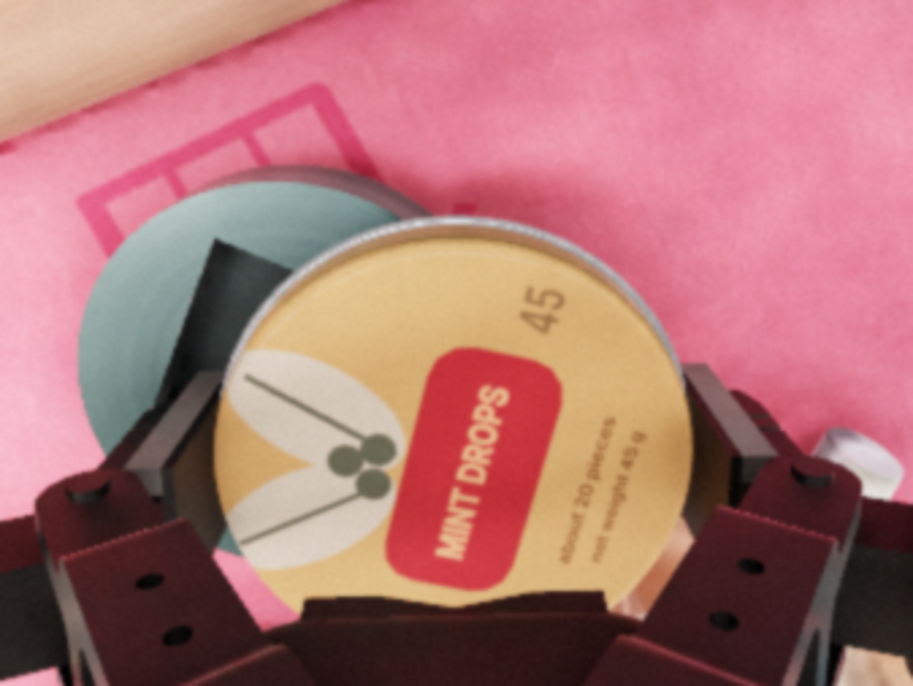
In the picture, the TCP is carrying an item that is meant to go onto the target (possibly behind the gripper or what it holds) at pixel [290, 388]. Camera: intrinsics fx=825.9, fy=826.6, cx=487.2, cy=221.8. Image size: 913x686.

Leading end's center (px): [455, 440]
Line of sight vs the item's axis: 30°
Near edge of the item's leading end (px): [526, 224]
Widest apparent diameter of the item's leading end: 469 px
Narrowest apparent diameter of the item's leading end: 418 px
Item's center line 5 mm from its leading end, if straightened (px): [454, 457]
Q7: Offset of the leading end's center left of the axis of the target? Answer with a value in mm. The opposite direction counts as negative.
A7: -29.4
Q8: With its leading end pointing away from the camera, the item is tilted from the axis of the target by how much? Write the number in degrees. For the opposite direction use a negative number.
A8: 2
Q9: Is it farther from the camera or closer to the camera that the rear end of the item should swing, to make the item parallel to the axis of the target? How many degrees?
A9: Farther, 2°
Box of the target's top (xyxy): [76, 180, 503, 566]
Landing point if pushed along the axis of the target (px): [458, 418]
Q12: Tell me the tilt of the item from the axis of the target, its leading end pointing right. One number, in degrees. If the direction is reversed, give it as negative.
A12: -3
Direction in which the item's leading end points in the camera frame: [-0.04, -0.27, 0.96]
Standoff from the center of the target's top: 7.0 mm
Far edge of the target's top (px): [245, 559]
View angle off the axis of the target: 31°
